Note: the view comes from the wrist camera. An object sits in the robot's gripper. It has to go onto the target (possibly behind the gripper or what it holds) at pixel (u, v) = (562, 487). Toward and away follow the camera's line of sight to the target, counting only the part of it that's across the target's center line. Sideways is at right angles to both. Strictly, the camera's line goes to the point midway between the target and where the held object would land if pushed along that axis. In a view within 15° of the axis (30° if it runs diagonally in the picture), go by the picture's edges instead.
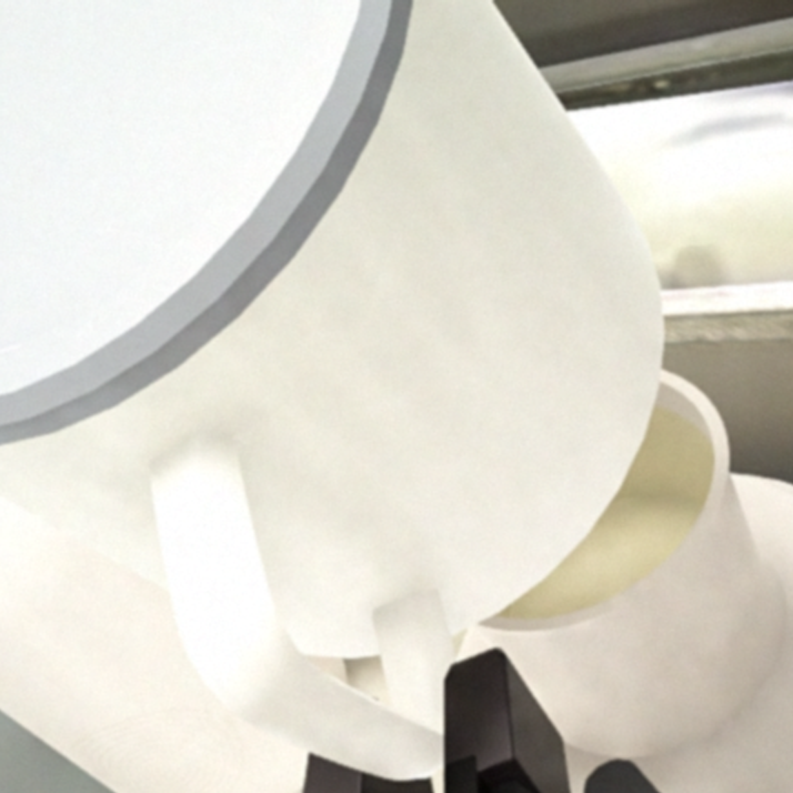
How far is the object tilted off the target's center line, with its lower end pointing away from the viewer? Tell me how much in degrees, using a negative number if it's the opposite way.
18
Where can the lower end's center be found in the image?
[380, 374]
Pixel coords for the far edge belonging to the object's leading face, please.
[266, 204]
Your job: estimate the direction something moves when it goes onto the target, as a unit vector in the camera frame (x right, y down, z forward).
[0.42, 0.59, 0.68]
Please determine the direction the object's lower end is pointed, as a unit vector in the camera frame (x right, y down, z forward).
[0.41, 0.31, 0.86]
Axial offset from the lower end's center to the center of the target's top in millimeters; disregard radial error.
43.9 mm
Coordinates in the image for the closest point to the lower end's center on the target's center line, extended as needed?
[461, 316]
